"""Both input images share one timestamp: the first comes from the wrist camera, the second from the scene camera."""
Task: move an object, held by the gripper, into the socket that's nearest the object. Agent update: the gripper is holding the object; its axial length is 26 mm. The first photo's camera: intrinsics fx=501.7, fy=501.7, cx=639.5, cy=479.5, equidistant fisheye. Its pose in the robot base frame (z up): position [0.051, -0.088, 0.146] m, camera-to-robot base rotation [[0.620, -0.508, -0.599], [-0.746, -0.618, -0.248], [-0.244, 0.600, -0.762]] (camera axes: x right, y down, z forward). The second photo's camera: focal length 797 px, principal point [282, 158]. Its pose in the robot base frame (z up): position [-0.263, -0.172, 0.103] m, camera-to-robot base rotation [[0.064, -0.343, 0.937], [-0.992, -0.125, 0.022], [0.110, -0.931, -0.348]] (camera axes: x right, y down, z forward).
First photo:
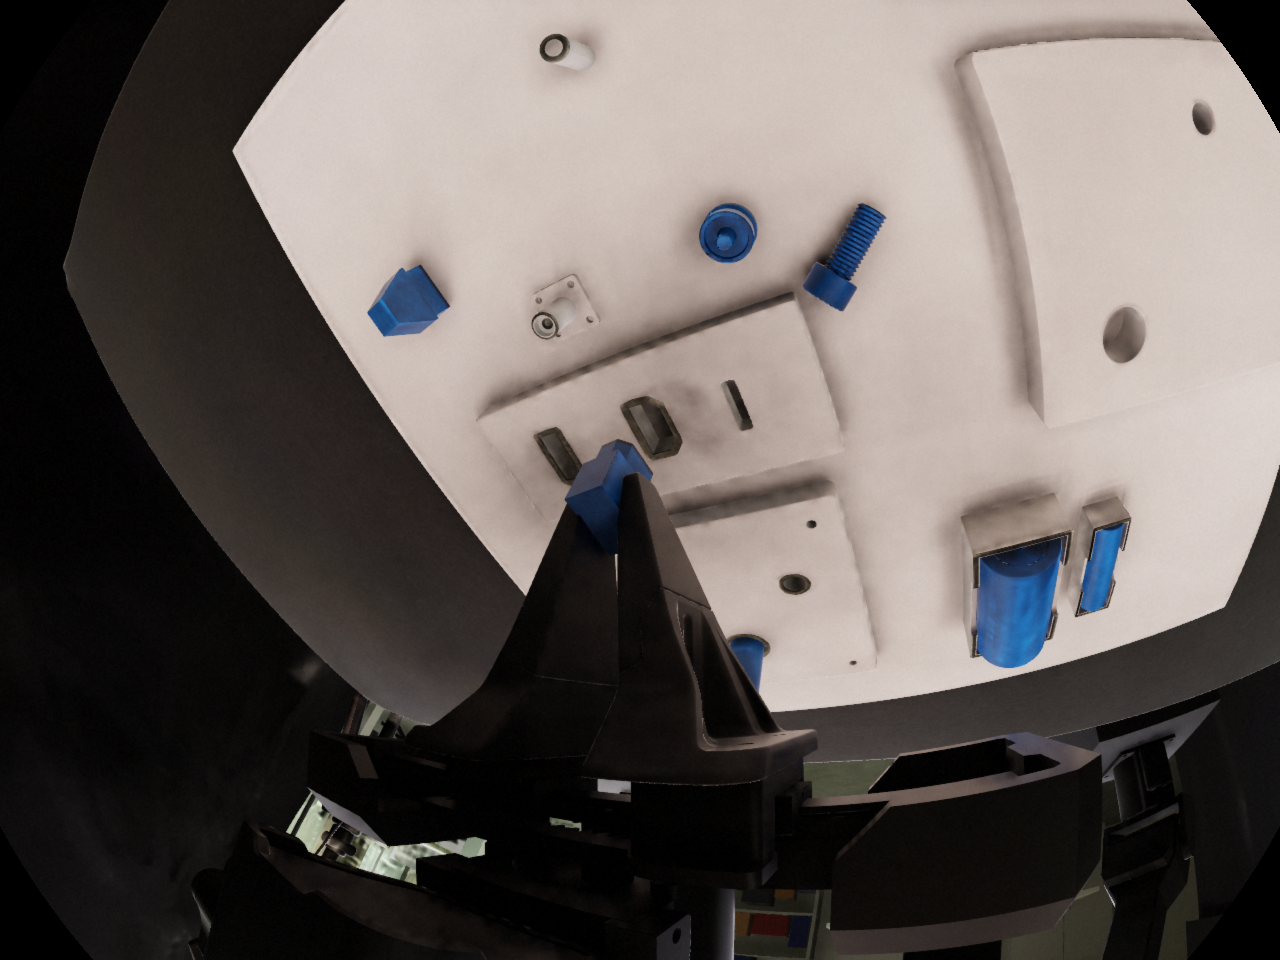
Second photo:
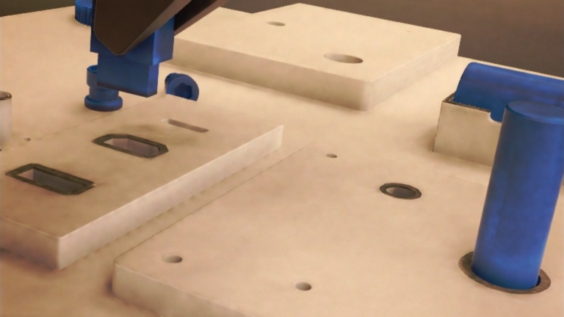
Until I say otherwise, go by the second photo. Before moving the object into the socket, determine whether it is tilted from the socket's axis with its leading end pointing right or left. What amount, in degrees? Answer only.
Left, 1°
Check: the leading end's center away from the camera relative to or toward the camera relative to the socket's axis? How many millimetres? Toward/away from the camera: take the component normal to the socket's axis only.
Toward, 2 mm
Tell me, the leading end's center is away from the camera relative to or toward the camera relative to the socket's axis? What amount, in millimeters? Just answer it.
Toward, 2 mm
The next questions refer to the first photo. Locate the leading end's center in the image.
[630, 463]
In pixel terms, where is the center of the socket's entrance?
[654, 428]
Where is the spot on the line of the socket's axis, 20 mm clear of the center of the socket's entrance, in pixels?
[638, 464]
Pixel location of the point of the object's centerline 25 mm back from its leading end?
[606, 521]
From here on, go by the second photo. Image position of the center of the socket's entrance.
[133, 144]
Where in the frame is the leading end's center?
[129, 88]
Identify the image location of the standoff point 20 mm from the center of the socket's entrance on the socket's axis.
[136, 82]
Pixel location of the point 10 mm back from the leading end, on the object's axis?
[131, 56]
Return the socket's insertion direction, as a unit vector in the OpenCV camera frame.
[-0.11, 0.93, 0.35]
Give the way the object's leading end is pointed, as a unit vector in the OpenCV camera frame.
[-0.12, 0.93, 0.34]
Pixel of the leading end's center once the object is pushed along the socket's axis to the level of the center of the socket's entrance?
[126, 146]
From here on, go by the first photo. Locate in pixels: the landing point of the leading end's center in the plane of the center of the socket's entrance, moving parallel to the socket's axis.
[646, 429]
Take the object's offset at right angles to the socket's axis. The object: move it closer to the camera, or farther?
Closer
